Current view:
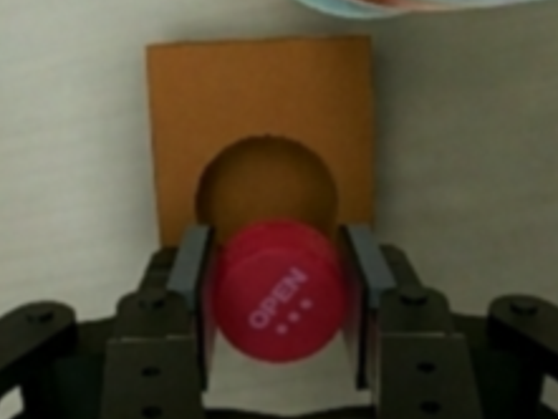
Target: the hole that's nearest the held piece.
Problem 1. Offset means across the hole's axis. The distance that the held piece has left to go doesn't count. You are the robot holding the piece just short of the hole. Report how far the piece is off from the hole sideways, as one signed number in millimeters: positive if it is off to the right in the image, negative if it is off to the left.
+1.7 mm
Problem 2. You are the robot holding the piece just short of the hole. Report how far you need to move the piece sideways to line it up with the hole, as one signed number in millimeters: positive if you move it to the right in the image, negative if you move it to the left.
-1.7 mm
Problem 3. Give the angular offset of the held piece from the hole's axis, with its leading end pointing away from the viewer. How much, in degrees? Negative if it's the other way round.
-3.7
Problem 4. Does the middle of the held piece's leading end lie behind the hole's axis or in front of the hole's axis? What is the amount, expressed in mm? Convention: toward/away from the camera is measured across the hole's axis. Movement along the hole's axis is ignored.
behind, 13.3 mm
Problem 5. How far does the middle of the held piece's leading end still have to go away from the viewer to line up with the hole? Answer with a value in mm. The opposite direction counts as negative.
-13.3
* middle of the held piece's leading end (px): (278, 278)
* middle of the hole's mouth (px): (266, 206)
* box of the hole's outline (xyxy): [194, 134, 338, 273]
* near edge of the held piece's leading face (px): (274, 219)
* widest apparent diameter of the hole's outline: 144 px
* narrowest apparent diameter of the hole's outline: 137 px
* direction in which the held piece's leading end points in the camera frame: [-0.01, -0.23, 0.97]
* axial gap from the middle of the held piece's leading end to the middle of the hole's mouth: 14.5 mm
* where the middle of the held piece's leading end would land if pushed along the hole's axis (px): (276, 257)
